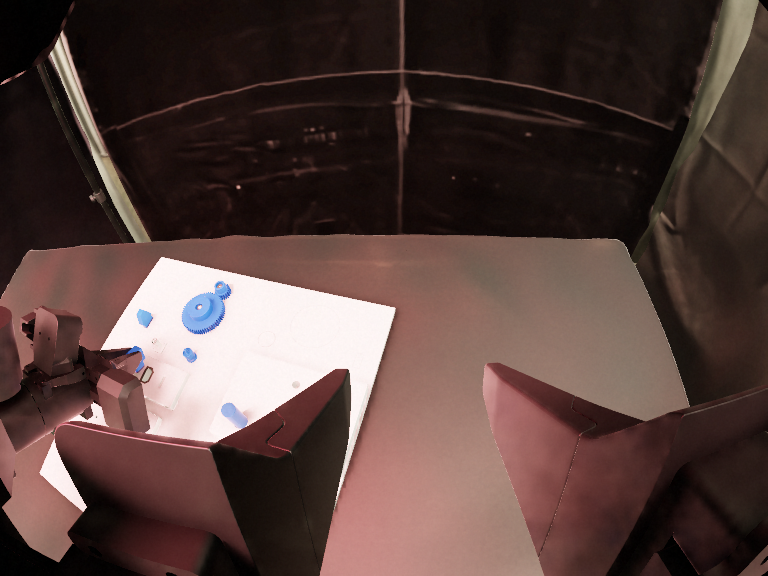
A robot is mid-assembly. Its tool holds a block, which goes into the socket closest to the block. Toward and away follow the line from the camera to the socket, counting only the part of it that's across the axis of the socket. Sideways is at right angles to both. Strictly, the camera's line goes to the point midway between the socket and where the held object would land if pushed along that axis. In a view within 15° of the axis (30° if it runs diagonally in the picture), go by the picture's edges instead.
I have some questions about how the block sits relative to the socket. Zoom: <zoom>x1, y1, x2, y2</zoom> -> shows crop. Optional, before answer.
<zoom>100, 330, 200, 430</zoom>
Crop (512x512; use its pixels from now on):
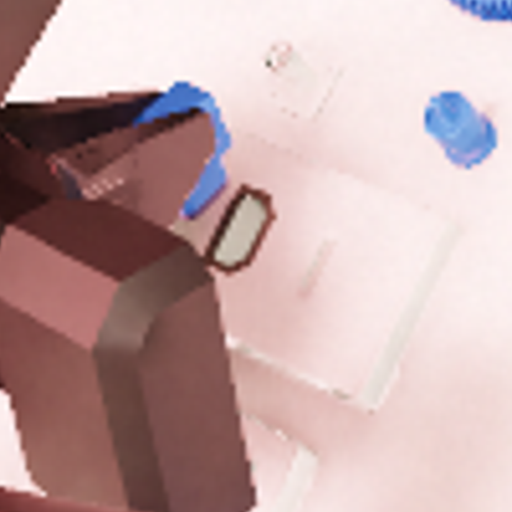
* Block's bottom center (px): (203, 197)
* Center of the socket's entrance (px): (241, 231)
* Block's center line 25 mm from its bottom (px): (169, 118)
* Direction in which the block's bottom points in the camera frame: [-0.07, 0.84, 0.53]
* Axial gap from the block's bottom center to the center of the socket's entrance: 18.8 mm
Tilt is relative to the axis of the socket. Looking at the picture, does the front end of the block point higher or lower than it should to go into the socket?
lower
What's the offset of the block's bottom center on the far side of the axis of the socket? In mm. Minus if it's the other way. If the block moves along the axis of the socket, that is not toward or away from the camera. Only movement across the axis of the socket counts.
-0.5
